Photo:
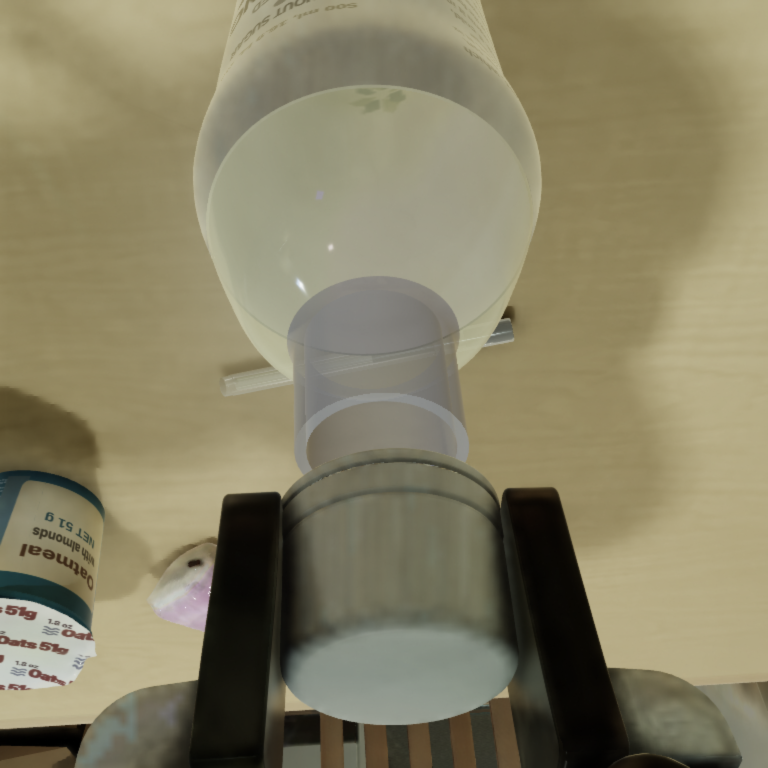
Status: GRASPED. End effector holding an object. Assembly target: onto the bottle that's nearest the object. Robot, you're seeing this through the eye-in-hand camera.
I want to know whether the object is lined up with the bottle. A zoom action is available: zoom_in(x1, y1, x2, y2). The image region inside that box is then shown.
zoom_in(230, 348, 650, 768)
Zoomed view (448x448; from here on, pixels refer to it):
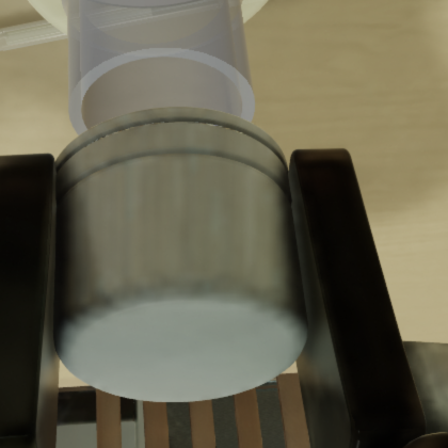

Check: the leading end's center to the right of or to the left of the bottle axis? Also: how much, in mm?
0.2 mm right

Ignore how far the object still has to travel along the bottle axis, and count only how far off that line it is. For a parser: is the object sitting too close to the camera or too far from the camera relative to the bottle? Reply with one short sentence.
It is too far from the camera.

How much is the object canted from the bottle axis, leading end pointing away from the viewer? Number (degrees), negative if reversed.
+0.7

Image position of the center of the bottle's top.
(162, 112)

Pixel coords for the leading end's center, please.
(168, 179)

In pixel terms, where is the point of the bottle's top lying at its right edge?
(257, 106)

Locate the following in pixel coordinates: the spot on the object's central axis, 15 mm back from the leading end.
(173, 282)

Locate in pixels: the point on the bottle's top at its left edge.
(68, 117)

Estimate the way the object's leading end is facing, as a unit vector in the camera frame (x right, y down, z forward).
[-0.04, -0.72, 0.70]

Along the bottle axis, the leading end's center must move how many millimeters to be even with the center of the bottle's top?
6.5 mm

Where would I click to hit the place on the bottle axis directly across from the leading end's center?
(165, 151)

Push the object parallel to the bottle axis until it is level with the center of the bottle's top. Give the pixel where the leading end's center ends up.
(166, 140)
